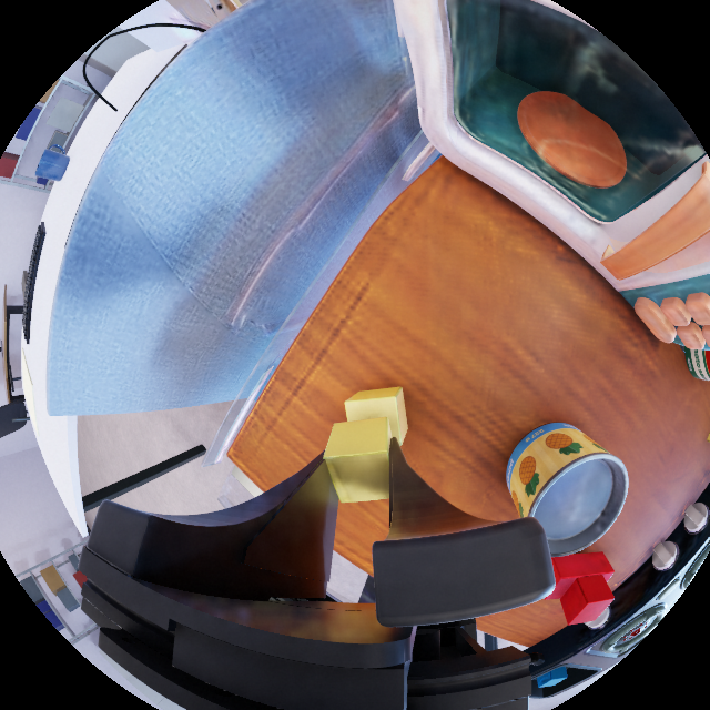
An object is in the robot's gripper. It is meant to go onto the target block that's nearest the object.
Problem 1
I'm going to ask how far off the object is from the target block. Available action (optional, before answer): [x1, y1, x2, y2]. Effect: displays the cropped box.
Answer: [290, 360, 420, 490]
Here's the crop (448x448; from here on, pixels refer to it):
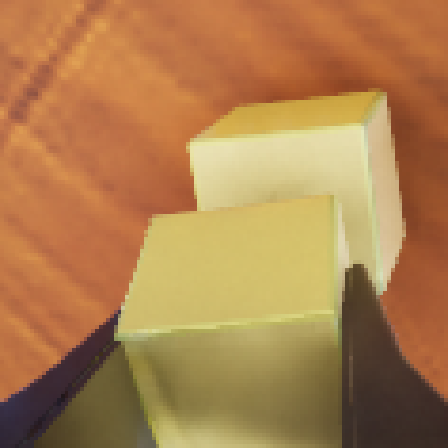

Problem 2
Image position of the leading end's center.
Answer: [262, 283]

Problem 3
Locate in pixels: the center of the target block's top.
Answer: [285, 219]

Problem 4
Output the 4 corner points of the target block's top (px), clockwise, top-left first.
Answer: [184, 141], [364, 122], [387, 296], [212, 306]

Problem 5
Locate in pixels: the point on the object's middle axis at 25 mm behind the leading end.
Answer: [250, 391]

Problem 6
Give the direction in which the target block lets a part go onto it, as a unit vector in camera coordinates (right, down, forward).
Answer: [0.28, -0.08, 0.96]

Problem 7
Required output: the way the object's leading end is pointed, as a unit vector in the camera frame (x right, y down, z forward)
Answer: [0.10, -0.32, 0.94]

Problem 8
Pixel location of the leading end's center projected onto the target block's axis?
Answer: [276, 233]

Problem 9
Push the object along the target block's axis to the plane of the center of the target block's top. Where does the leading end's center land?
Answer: [272, 268]

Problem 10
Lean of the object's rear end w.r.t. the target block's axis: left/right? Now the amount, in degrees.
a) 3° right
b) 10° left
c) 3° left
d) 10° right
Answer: d

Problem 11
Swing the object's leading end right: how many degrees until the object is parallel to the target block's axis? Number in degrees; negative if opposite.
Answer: 10

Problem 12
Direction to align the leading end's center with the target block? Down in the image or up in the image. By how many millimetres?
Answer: up, 8.7 mm

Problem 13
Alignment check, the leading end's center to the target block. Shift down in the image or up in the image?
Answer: up

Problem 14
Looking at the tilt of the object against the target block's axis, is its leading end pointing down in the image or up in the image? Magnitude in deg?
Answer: up, 14°

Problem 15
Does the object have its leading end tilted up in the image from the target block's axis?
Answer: yes

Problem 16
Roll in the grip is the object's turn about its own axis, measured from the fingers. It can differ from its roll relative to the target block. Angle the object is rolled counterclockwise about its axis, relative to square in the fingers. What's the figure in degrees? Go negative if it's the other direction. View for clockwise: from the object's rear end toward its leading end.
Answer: 2

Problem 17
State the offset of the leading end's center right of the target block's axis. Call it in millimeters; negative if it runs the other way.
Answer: -2.1

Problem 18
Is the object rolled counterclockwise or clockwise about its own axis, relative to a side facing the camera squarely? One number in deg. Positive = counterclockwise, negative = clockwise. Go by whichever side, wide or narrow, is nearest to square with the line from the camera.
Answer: 16
